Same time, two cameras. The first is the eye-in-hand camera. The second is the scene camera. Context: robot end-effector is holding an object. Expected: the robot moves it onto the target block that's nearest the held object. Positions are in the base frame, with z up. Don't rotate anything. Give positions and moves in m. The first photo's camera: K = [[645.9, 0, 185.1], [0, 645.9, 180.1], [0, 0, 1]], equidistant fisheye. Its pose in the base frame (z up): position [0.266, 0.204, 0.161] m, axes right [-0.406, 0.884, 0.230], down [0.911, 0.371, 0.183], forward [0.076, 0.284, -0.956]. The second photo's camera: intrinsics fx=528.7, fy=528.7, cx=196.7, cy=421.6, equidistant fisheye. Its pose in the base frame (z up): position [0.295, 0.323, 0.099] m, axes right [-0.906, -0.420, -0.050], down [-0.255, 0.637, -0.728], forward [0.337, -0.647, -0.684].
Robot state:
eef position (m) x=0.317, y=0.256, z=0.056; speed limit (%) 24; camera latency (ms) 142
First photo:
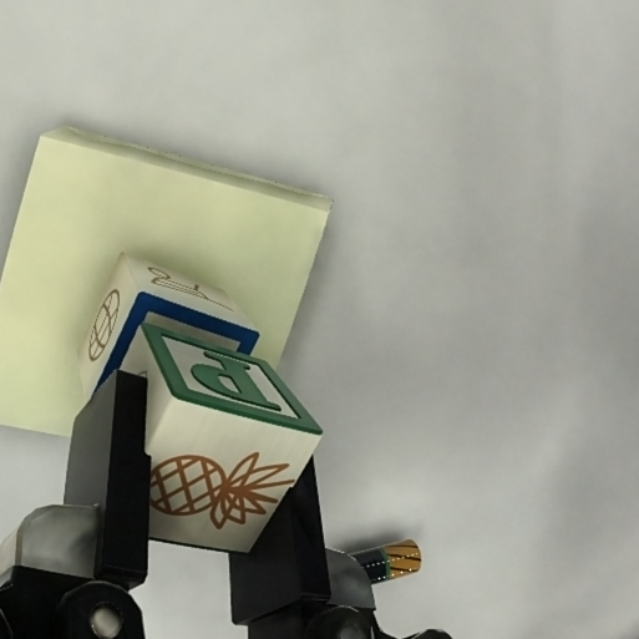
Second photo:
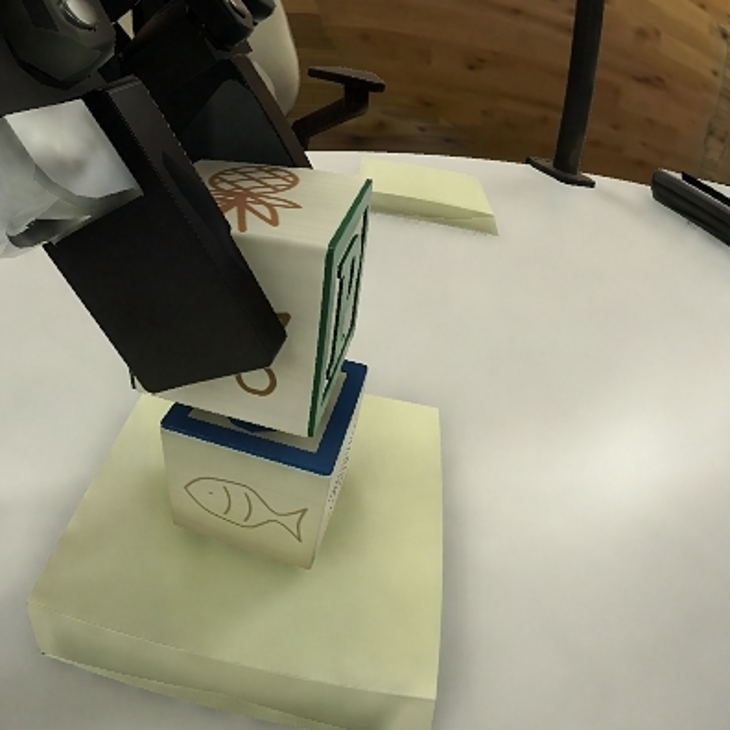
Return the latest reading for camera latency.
142 ms

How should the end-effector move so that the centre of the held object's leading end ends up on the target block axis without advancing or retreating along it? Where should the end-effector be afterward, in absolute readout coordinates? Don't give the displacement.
x=0.313, y=0.255, z=0.056
